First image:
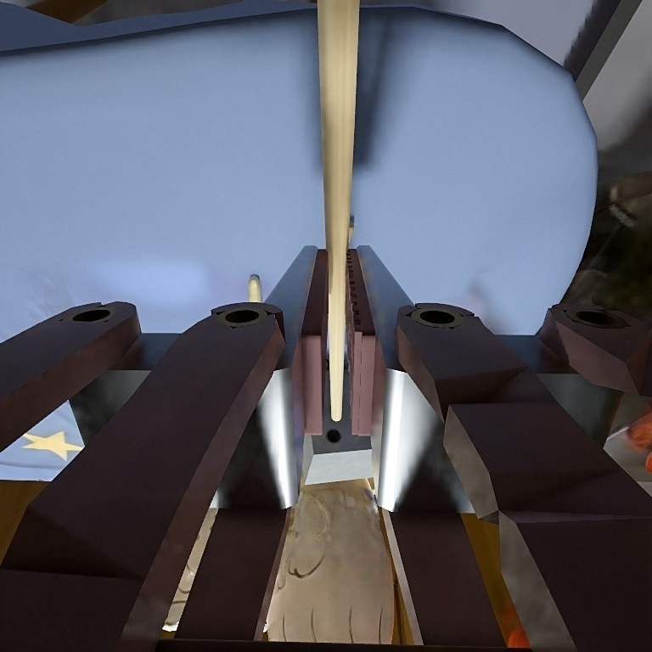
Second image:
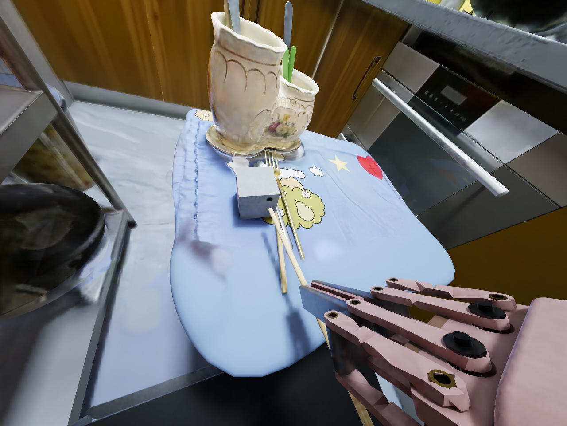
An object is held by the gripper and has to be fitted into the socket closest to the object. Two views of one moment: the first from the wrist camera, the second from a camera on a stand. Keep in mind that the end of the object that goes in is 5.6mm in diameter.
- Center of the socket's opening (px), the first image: x=333, y=436
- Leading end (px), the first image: x=336, y=417
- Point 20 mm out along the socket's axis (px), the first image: x=340, y=419
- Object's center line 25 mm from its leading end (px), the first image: x=336, y=395
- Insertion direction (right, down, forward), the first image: [-0.14, 0.64, 0.76]
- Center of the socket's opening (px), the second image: x=269, y=199
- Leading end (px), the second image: x=269, y=208
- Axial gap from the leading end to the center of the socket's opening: 10 mm
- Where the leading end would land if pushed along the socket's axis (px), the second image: x=268, y=202
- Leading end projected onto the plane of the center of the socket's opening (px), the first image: x=333, y=425
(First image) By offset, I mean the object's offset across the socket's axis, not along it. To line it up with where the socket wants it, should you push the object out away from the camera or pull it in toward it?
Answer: Pull in
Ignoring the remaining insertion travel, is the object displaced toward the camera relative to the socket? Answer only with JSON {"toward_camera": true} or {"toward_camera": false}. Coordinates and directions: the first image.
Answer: {"toward_camera": false}
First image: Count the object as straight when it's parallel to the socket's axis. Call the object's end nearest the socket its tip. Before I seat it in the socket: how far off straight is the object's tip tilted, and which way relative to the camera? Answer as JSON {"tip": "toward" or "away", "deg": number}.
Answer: {"tip": "away", "deg": 6}
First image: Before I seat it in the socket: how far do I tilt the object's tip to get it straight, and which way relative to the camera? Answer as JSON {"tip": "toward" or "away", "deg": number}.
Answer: {"tip": "toward", "deg": 6}
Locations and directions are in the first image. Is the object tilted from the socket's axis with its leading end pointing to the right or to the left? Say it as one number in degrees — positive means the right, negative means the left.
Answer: 8
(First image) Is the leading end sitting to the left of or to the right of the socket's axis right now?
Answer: Left
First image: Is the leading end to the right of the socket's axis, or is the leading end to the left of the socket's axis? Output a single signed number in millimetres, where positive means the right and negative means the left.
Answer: -2
